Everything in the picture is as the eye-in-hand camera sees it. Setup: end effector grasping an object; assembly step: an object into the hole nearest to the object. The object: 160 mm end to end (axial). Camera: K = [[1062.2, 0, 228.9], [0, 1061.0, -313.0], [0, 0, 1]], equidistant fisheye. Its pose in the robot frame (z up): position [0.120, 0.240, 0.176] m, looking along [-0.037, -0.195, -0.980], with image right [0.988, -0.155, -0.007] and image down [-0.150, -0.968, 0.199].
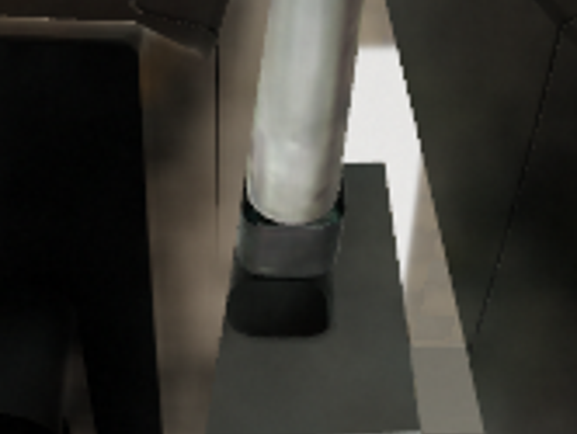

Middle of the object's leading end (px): (287, 242)
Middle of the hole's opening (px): (280, 294)
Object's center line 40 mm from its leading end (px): (302, 66)
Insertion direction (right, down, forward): [-0.02, 0.87, 0.48]
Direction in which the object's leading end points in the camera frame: [-0.01, 0.89, 0.46]
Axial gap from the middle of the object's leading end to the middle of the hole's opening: 21.0 mm
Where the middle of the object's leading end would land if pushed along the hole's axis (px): (279, 305)
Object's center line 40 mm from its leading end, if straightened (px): (307, 72)

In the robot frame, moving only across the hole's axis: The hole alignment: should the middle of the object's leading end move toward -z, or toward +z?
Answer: -z

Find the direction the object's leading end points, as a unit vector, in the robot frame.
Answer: [-0.16, -0.95, -0.28]

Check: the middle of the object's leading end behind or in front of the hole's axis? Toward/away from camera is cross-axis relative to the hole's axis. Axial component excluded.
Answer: In front

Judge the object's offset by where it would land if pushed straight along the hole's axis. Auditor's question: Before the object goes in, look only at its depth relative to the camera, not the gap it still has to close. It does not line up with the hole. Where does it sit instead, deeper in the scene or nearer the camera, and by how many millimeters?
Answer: Nearer the camera, 2.2 mm
